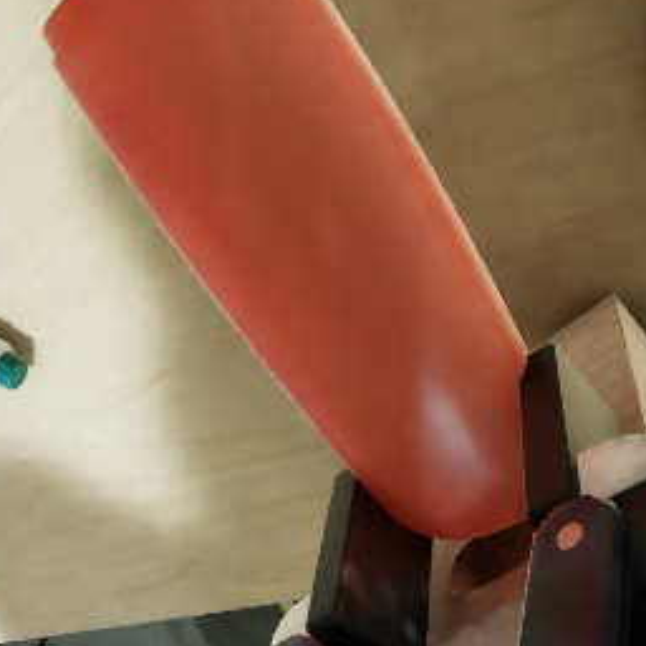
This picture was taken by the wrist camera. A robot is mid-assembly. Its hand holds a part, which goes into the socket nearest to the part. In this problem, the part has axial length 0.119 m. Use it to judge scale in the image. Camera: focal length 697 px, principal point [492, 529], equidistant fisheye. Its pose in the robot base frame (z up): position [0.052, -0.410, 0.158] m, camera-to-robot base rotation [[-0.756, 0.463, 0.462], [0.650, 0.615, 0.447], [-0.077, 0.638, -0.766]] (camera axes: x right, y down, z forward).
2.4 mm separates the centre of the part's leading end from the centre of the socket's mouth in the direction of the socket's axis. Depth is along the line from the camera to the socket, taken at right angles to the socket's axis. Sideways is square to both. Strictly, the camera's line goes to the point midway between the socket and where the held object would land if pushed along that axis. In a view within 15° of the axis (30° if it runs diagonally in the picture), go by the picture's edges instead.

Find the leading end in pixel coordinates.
[505, 518]
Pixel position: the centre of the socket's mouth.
[520, 534]
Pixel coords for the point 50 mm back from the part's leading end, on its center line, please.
[355, 287]
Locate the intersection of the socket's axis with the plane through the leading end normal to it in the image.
[511, 525]
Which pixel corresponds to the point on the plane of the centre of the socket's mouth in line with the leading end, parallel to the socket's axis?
[514, 526]
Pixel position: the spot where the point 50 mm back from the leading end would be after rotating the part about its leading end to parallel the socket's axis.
[307, 326]
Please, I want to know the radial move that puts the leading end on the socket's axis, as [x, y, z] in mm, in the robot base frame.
[-1.7, 0.0, 3.4]
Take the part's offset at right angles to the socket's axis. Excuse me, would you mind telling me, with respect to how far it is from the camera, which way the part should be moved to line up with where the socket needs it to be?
Nearer the camera
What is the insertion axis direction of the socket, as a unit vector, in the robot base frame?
[0.00, 1.00, 0.00]
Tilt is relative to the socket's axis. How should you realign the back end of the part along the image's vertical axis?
Tilt it down
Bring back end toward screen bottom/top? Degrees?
Toward screen bottom, 11.4°
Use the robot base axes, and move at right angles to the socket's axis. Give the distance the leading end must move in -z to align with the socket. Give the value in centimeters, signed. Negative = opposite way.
-0.34
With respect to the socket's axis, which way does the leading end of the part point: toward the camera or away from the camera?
Away
